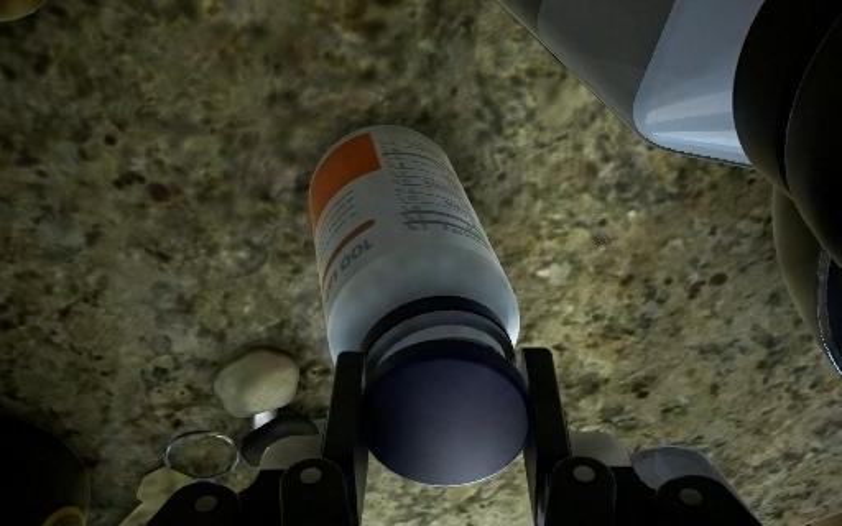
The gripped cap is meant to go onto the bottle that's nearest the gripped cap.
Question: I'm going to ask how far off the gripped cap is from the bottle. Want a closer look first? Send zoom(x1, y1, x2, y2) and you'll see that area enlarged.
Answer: zoom(250, 220, 550, 520)
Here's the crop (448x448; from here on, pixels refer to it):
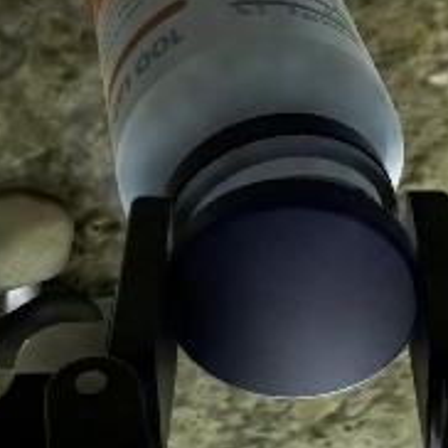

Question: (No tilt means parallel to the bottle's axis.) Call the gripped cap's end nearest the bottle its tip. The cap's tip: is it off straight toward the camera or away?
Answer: Away, by 5.8°.

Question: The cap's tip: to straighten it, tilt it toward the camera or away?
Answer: Toward, by 5.8°.

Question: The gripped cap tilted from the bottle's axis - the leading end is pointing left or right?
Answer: right

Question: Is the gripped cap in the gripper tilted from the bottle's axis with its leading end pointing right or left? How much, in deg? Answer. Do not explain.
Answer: 10.1° right
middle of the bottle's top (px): (290, 258)
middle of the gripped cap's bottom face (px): (292, 279)
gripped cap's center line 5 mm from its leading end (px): (293, 301)
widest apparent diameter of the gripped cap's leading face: 251 px
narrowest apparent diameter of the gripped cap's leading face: 194 px
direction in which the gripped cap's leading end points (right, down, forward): [0.01, -0.50, 0.86]
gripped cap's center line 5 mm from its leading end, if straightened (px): (299, 302)
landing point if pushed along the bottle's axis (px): (286, 259)
